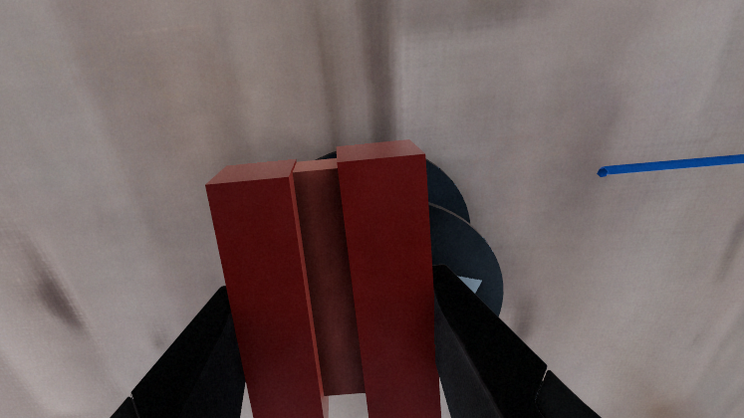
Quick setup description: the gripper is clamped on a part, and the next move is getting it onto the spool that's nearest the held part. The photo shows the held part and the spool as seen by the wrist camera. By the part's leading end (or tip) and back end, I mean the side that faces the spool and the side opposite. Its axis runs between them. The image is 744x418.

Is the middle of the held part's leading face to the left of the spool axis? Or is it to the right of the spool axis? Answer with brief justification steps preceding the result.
Leading end at (329, 289), spool at (374, 312)
Gap along the axis ≈ 10.0 mm
Pushed straight on, it lands at (329, 266)
Its miss has a component of 41.7 px to the left
Scale that way ≈ 3.65 px/mm
Offset = 41.7 / 3.65 = 11.4 mm
Final answer: Left
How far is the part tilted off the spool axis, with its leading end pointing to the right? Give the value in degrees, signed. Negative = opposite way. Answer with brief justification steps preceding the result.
Leading end at (329, 289)
10 mm back along its center line: (329, 309)
If it were straight, that would be at (329, 316)
The difference has a component of 0.3 px to the right
At about 4.4 px/mm, that's 0.3 / 4.4 = 0.1 mm
Its back end leans asin(0.1 / 10) = 1° that way, so its leading end points to the left
Final answer: -1
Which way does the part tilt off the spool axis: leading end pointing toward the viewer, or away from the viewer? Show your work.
If it were straight, the part would be seen about 38° from end-on
It's seen about 26° from end-on
Its back end leans 38 - 26 = 12° toward the viewer, so its leading end points away from the viewer
Final answer: Away
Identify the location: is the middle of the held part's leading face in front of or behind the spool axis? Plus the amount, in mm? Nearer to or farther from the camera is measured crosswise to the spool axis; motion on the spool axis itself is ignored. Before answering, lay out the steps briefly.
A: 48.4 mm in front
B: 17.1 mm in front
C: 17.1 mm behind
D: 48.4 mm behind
Leading end at (329, 289), spool at (374, 312)
Gap along the axis ≈ 10.0 mm
Pushed straight on, it lands at (329, 266)
Its miss has a component of 49.2 px toward the viewer
Scale that way ≈ 2.87 px/mm
Offset = 49.2 / 2.87 = 17.1 mm
Final answer: B
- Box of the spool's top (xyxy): [249, 200, 503, 393]
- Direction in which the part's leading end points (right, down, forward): [0.03, -0.43, 0.90]
